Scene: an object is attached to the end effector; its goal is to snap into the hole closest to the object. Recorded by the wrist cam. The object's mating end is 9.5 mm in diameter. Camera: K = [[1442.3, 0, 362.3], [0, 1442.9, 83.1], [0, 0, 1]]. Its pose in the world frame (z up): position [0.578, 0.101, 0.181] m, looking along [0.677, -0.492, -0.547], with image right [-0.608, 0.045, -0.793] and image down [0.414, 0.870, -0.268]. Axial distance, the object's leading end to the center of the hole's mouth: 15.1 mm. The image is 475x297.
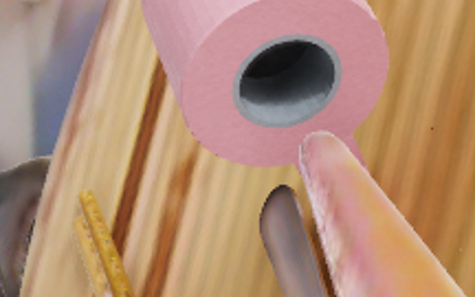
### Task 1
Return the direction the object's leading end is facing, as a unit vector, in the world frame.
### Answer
[0.43, -0.90, 0.07]
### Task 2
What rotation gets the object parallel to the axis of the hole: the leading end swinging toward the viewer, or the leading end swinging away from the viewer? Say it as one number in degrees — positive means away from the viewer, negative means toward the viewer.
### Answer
5
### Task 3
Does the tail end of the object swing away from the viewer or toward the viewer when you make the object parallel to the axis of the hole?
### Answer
Toward
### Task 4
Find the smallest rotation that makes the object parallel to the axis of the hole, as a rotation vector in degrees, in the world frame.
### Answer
[3, 2, 3]
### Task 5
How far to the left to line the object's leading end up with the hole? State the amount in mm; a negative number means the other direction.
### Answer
-0.3
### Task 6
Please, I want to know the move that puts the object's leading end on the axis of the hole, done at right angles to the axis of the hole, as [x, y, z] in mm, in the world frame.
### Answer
[0.1, 0.0, -0.6]
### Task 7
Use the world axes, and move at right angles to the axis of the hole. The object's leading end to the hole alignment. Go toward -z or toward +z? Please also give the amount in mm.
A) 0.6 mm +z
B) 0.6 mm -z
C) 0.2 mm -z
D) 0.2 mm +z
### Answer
B
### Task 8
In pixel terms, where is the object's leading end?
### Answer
[314, 139]
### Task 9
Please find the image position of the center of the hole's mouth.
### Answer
[287, 82]
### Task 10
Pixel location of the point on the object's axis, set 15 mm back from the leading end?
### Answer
[349, 210]
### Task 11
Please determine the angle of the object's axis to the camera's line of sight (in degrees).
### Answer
47
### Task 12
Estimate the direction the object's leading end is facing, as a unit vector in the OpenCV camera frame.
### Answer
[-0.35, -0.62, 0.70]
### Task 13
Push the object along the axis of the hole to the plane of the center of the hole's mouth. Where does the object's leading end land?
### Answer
[284, 80]
